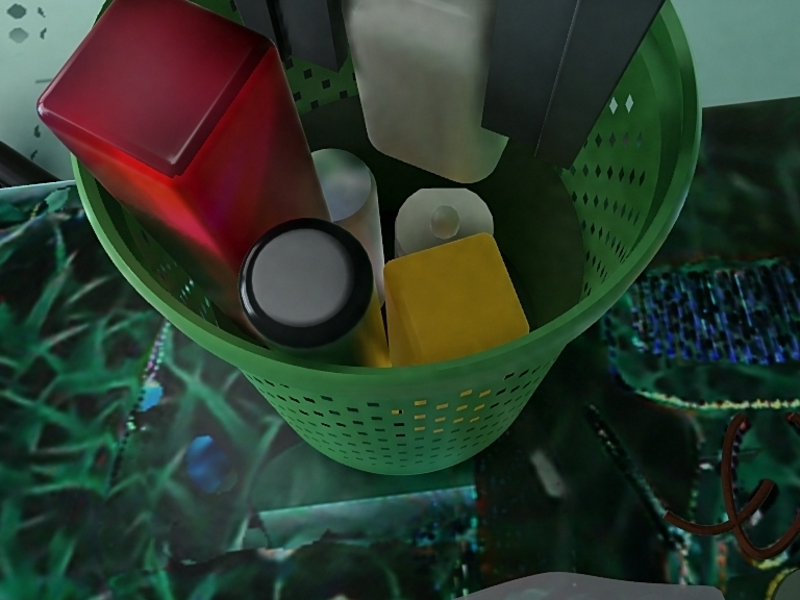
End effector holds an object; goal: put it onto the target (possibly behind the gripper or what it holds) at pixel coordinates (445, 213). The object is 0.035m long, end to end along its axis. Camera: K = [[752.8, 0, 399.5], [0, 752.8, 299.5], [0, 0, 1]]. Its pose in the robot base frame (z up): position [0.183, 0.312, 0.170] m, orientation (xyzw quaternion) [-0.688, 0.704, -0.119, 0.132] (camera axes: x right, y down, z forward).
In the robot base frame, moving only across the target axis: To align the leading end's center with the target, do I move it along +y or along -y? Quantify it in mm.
1.3 mm -y
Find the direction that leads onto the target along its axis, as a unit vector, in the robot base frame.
[0.00, 0.00, -1.00]
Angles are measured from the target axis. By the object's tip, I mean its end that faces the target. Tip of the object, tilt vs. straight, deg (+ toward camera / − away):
-4°
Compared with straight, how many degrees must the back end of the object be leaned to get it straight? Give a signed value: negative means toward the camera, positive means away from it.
+4°
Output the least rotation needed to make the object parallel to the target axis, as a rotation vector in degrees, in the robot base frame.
[2, 4, 0]
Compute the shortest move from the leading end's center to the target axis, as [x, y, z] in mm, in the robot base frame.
[1.2, -1.3, 0.0]
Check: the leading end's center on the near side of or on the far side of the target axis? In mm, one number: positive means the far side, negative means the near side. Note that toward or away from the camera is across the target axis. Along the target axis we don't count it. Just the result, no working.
-1.3
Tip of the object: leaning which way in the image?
Right
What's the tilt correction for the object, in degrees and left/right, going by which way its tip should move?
2° left
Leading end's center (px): x=445, y=114
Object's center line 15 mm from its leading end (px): x=445, y=58
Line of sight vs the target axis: 27°
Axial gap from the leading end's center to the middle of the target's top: 36.5 mm
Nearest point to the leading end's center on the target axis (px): x=453, y=108
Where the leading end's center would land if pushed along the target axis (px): x=439, y=219
